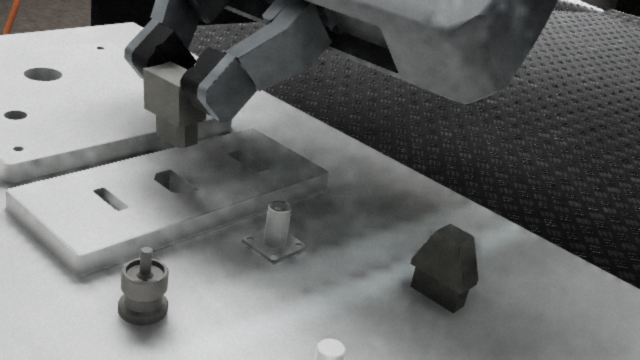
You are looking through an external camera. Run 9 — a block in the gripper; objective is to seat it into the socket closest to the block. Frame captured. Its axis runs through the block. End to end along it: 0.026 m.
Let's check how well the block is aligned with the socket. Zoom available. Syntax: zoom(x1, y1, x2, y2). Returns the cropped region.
zoom(20, 40, 230, 250)
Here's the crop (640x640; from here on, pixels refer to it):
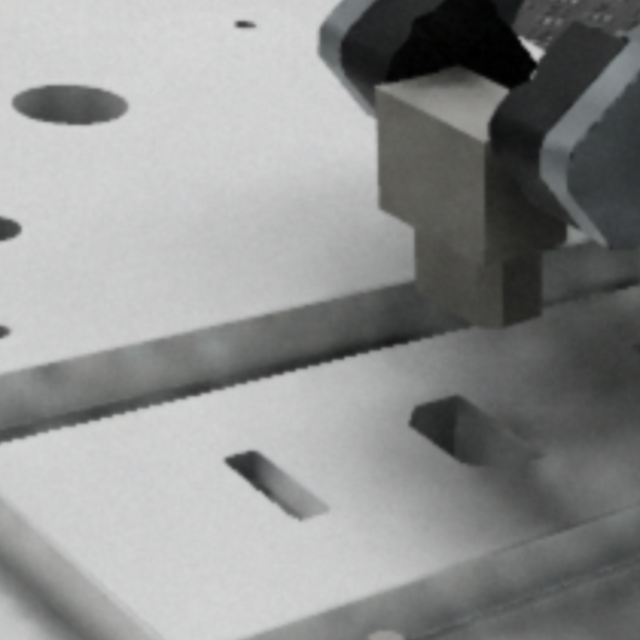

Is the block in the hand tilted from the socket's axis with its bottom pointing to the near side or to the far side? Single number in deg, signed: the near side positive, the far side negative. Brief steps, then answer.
Bottom at (473, 300)
20 mm back along its center line: (471, 148)
If it were straight, that would be at (484, 148)
The difference has a component of 1.3 px to the near side
At about 3.11 px/mm, that's 1.3 / 3.11 = 0.4 mm
Its rear end leans asin(0.4 / 20) = 1° that way, so its bottom points to the far side
=> -1

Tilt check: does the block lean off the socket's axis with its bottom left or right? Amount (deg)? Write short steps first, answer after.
Bottom at (473, 300)
20 mm back along its center line: (471, 148)
If it were straight, that would be at (484, 148)
The difference has a component of 13.1 px left
At about 8.61 px/mm, that's 13.1 / 8.61 = 1.5 mm
Its rear end leans asin(1.5 / 20) = 4° that way, so its bottom points right
=> Right, 4 degrees

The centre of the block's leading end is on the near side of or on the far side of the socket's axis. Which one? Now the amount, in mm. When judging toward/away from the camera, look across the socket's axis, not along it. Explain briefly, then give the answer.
Bottom at (473, 300), socket at (469, 433)
Gap along the axis ≈ 16.9 mm
Pushed straight in, it lands at (464, 420)
Its miss has a component of 12.4 px to the far side
Scale that way ≈ 3.8 px/mm
Offset = 12.4 / 3.8 = 3.3 mm
=> Far side, 3.3 mm

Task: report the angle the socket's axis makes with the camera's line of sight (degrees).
61 degrees

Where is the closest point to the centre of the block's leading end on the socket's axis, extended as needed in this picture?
(478, 312)
